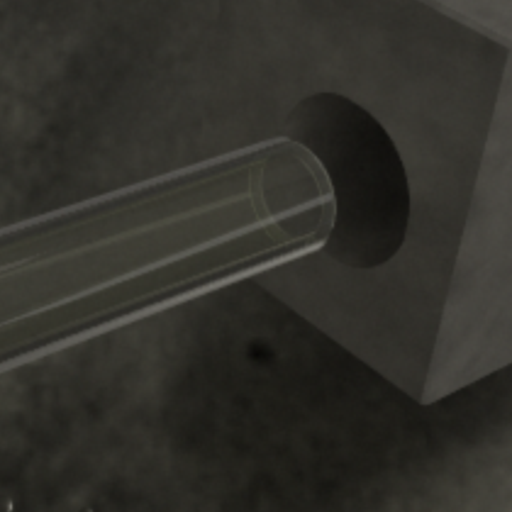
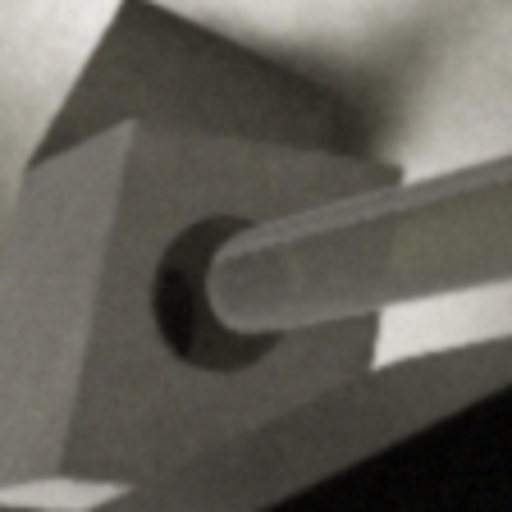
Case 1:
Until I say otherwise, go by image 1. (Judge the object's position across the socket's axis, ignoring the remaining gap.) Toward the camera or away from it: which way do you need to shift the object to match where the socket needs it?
Toward
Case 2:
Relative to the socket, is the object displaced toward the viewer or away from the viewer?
Away from the viewer
